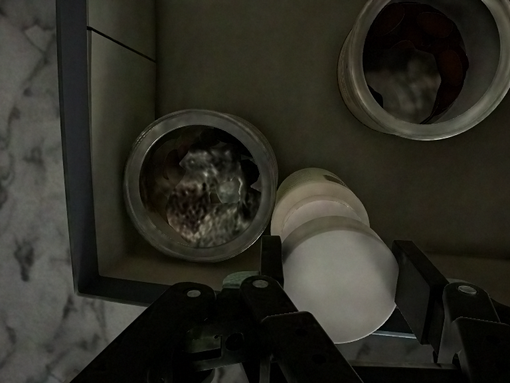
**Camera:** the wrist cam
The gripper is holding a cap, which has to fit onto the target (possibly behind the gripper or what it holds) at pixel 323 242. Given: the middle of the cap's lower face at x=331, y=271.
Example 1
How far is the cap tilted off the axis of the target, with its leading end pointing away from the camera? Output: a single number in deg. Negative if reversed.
-5
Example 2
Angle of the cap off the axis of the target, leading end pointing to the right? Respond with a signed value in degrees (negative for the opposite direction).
-2
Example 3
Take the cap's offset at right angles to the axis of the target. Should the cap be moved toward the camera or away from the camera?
toward the camera
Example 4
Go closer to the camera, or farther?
Closer.
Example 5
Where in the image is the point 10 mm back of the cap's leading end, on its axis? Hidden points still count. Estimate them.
x=335, y=281
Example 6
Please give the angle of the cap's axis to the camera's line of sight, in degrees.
25 deg
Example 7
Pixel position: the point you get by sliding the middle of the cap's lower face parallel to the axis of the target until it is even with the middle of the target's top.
x=324, y=249
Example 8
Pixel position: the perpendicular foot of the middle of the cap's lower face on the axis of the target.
x=329, y=262
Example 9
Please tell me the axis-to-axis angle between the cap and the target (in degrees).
5 deg
